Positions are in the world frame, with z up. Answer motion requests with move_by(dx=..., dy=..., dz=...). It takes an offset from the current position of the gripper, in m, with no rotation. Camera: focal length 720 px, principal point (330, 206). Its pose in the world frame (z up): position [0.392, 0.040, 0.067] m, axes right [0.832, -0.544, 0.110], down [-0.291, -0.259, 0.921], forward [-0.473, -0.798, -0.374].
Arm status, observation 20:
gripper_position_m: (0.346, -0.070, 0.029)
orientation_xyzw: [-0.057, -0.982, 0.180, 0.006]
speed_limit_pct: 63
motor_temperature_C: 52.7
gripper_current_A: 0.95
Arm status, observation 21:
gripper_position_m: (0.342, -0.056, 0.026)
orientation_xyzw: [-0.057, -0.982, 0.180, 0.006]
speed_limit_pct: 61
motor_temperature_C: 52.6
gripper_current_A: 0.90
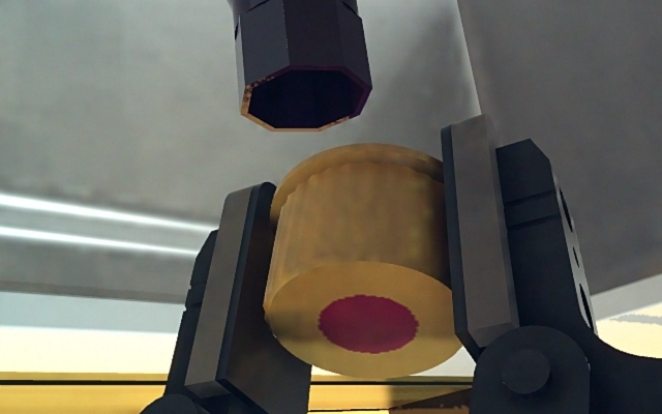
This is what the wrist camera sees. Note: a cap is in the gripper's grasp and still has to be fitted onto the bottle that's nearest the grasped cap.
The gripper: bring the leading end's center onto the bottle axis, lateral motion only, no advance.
move_by(dx=-0.015, dy=-0.007, dz=0.000)
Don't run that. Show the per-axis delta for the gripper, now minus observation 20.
(-0.004, 0.014, -0.003)
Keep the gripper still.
move_by(dx=0.000, dy=0.000, dz=0.000)
